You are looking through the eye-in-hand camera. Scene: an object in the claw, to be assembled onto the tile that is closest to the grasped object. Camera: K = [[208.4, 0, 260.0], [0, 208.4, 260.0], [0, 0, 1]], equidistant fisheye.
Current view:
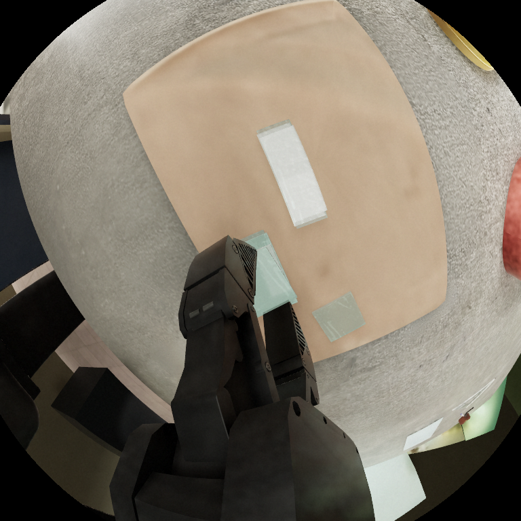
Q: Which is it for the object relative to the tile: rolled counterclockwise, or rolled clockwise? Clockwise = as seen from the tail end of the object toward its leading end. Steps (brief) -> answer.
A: Across its leading end, its midline runs from (238, 296) to (282, 272)
Matched to the tile, that would run from (236, 294) to (283, 275)
So it's rolled about 7° counterclockwise
=> counterclockwise
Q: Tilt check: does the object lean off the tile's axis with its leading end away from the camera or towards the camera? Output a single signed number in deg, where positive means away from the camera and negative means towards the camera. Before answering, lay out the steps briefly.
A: If it were straight, the object would be seen about 29° from end-on
It's seen about 29° from end-on
Its tail end leans 29 - 29 = 0°
=> 0
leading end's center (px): (259, 284)
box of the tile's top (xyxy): [222, 244, 294, 313]
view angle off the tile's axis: 28 degrees
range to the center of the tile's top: 18.1 cm
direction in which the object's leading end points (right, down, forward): [-0.02, -0.38, 0.93]
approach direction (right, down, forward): [0.04, -0.38, 0.92]
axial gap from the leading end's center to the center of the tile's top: 4.4 mm
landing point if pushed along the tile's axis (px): (260, 282)
